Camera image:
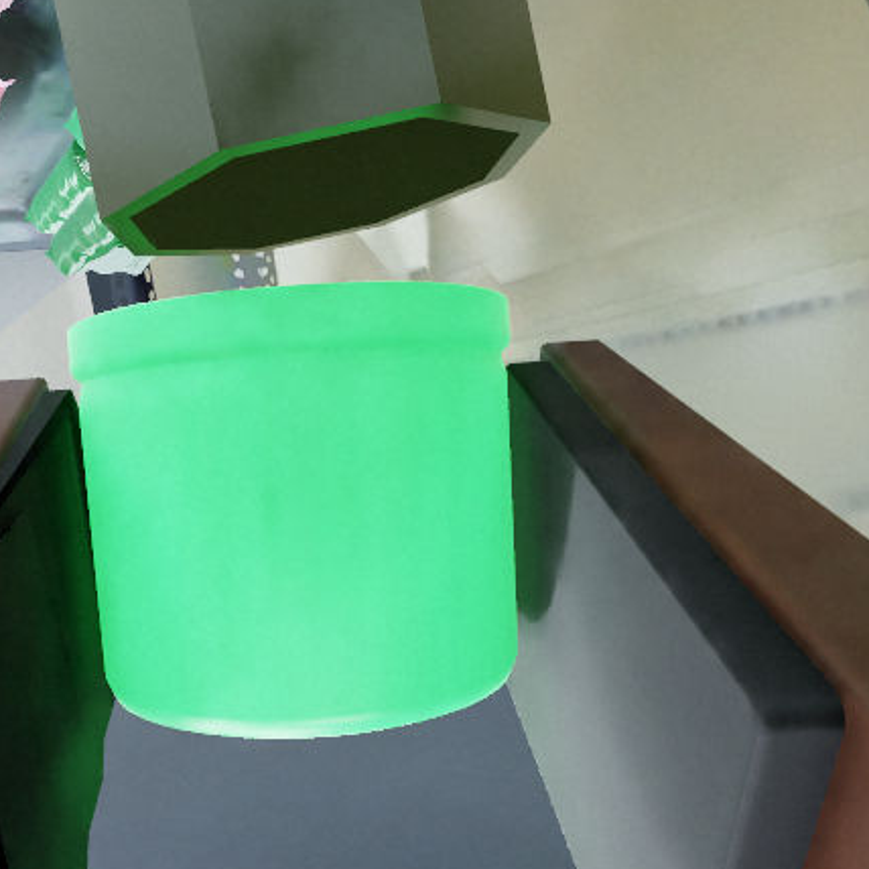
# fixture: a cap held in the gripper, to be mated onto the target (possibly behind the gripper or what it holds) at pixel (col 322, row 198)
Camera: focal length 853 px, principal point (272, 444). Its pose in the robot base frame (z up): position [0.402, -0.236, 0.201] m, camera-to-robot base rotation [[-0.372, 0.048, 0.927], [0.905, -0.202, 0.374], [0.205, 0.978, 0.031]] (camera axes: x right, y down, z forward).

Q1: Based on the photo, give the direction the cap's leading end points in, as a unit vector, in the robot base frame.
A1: [-0.04, 0.13, -0.99]
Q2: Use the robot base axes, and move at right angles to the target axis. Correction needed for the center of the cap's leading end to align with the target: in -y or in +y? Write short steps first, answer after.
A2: Move right ≈ 3.7 mm, along [-0.44, 0.90, 0.00]
Move away from the camera ≈ -12.1 mm, along [0.90, 0.44, 0.00]
y: 3.7 × 0.9 + -12.1 × 0.44 = -2.0 mm
Answer: -y
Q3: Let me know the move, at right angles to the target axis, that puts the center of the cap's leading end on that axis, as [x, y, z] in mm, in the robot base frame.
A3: [-12.5, -2.0, 0.0]
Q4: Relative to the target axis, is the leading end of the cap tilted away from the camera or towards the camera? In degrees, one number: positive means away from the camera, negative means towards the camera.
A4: 1
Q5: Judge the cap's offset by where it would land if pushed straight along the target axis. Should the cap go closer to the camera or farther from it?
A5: Closer
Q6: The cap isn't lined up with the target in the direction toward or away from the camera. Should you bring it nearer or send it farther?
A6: Nearer
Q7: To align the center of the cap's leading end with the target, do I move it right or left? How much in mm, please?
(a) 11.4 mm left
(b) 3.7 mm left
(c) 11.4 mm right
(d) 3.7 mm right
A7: d
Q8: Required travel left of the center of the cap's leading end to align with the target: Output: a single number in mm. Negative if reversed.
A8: -3.7
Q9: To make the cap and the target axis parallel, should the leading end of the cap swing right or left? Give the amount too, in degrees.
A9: Left, 8°
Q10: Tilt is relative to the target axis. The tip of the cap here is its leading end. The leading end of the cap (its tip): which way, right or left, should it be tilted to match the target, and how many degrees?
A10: Left, 8°
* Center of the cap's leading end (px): (286, 320)
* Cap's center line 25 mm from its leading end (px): (311, 671)
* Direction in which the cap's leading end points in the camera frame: [-0.07, -1.00, -0.02]
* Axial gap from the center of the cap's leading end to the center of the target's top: 4.9 mm
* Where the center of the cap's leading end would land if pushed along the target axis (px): (272, 251)
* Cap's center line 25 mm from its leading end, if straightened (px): (357, 663)
